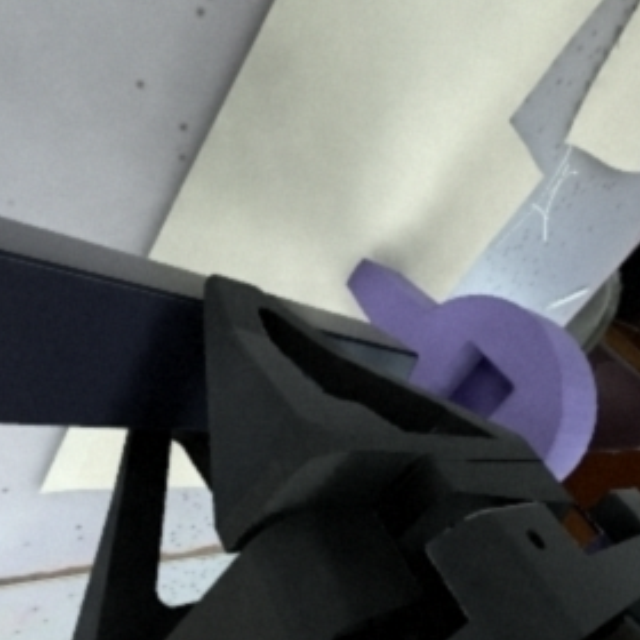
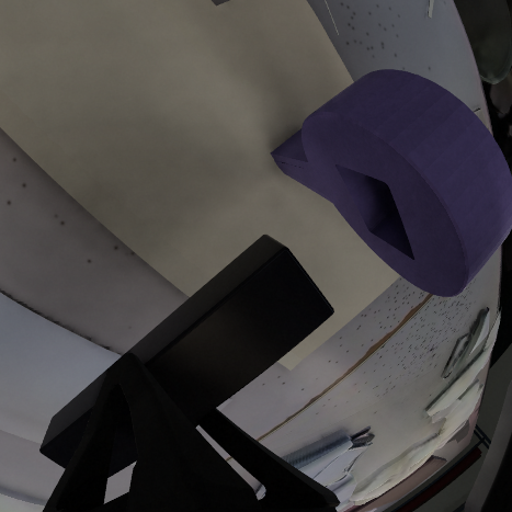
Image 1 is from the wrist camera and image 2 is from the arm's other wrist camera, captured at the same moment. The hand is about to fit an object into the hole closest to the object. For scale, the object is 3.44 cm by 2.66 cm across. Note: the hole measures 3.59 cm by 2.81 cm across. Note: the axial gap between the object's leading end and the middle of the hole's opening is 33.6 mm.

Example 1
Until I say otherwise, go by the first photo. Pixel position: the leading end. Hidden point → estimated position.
[374, 379]

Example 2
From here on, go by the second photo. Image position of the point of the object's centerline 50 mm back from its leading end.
[203, 351]

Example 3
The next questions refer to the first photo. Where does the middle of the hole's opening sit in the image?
[462, 396]

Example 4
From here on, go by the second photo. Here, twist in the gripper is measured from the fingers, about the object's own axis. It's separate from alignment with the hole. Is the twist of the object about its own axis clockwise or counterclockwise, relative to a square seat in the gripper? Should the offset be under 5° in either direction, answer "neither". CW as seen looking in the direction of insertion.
Counterclockwise

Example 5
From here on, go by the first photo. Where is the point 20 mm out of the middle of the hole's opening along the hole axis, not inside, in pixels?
[431, 391]

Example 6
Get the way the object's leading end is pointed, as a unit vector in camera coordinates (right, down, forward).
[0.65, 0.14, 0.74]

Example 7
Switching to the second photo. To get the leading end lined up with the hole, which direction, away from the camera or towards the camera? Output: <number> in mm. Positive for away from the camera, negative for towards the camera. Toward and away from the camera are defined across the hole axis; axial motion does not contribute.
-15.8

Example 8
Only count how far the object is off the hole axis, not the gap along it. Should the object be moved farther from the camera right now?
No

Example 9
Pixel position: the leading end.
[300, 270]

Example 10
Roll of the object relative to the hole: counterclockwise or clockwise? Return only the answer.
Counterclockwise

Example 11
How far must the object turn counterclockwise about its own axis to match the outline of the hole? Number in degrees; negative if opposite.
-13

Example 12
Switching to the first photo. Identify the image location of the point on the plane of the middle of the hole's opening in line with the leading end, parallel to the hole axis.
[429, 389]

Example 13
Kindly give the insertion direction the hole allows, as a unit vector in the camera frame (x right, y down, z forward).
[0.69, 0.15, 0.71]

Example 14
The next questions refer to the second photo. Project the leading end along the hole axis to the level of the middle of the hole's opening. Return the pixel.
[362, 216]

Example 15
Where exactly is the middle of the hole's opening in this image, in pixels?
[376, 211]

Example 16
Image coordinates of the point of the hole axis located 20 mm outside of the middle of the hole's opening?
[336, 248]

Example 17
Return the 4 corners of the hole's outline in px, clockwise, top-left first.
[333, 163], [387, 183], [415, 261], [368, 231]

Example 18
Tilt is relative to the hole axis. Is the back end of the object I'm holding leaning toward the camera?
Yes.

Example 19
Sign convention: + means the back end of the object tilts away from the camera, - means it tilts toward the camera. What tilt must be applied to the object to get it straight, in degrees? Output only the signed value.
+3

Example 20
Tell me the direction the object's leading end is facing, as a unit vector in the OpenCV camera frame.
[0.76, -0.65, -0.02]

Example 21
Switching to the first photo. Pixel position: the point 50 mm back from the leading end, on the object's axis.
[270, 362]

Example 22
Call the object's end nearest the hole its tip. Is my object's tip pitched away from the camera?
Yes.

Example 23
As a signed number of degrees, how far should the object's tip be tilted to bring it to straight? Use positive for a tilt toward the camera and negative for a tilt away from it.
+3°

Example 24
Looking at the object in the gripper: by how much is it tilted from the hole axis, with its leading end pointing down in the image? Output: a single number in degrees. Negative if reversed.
0
